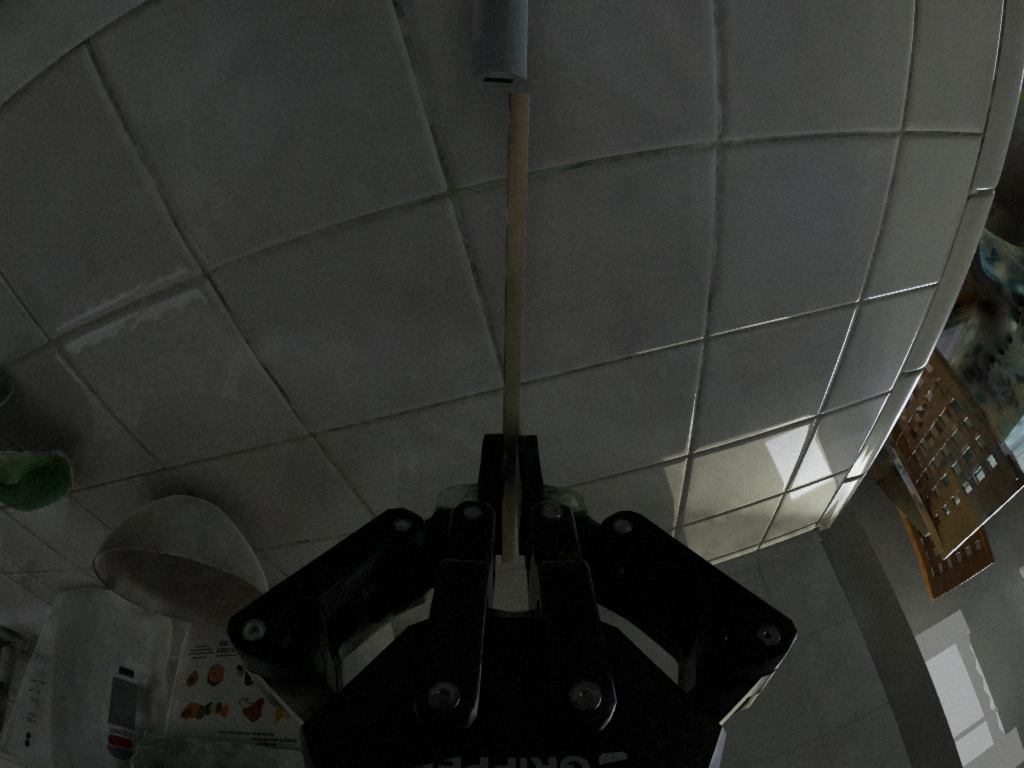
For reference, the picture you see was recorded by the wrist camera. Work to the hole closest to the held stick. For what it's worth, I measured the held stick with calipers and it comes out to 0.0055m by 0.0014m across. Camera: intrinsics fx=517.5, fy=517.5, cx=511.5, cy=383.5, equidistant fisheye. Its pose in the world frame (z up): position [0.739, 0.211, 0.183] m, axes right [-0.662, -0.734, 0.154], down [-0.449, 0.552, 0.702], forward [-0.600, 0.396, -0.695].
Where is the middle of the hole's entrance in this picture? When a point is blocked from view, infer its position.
[498, 80]

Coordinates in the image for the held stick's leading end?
[519, 92]

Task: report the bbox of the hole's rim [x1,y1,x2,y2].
[482, 77, 514, 83]

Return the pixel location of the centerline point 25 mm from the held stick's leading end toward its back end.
[517, 182]

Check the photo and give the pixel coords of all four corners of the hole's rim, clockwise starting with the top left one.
[484, 77], [514, 79], [511, 83], [482, 81]

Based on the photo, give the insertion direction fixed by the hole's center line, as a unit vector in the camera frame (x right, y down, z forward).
[0.02, -0.96, -0.27]

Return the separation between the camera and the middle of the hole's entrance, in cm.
14.7 cm

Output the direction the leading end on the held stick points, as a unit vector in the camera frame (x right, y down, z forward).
[0.02, -0.88, -0.47]

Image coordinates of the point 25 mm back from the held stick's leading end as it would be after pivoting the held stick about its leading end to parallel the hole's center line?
[517, 182]

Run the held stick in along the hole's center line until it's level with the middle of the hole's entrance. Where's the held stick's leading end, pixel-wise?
[519, 79]

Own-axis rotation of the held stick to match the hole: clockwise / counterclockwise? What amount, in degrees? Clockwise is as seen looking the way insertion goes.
6.1 degrees counterclockwise

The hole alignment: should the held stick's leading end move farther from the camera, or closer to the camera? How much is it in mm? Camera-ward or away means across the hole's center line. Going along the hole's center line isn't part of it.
0.8 mm farther

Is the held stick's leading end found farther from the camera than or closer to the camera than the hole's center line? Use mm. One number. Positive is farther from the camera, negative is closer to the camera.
-0.8

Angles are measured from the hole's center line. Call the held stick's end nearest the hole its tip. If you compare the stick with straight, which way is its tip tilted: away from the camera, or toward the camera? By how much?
Toward the camera, 12.3 degrees

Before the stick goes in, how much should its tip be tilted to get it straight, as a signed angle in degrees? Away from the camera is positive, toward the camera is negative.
+12.3°

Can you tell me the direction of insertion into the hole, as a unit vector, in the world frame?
[0.58, -0.66, -0.48]

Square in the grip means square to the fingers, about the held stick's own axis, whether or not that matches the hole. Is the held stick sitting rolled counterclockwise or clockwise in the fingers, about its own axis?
Clockwise

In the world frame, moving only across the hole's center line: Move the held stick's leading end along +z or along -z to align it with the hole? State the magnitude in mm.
1.5 mm -z

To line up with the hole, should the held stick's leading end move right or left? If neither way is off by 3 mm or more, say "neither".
Left

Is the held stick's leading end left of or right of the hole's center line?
Right

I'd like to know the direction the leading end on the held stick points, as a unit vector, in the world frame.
[0.67, -0.69, -0.29]
